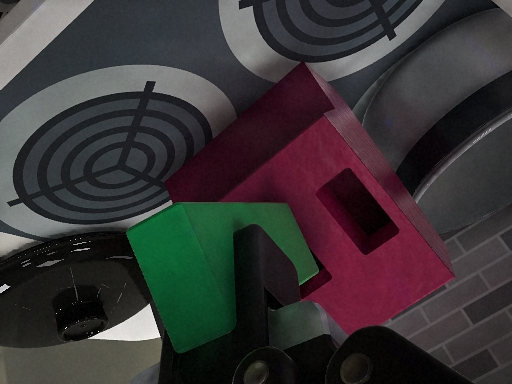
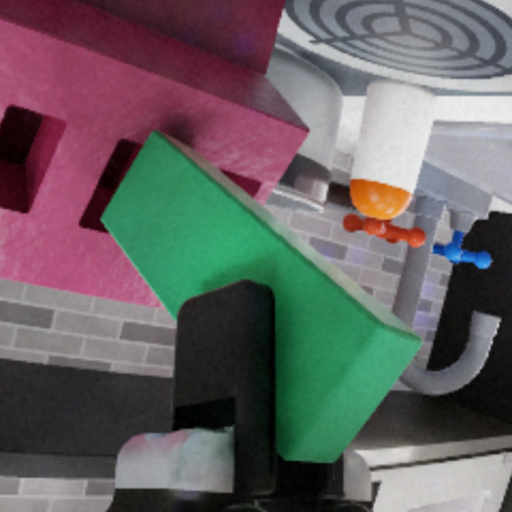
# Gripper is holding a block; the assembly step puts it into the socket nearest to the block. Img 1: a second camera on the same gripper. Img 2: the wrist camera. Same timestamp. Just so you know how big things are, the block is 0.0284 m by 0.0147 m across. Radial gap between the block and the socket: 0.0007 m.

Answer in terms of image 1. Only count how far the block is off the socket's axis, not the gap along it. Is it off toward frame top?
Yes
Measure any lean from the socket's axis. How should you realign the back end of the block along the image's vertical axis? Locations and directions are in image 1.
Tilt it down
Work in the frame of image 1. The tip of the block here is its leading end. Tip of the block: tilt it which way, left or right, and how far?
3° to the left
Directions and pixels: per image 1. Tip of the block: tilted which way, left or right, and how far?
3° to the right
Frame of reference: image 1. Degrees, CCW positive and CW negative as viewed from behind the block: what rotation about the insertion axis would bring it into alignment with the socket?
11°
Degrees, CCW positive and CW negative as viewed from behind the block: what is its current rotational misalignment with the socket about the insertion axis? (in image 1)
-11°
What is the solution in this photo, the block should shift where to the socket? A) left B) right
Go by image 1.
B
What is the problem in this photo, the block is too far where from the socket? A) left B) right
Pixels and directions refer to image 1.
A
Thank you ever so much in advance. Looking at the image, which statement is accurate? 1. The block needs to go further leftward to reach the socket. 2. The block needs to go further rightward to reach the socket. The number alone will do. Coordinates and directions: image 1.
2
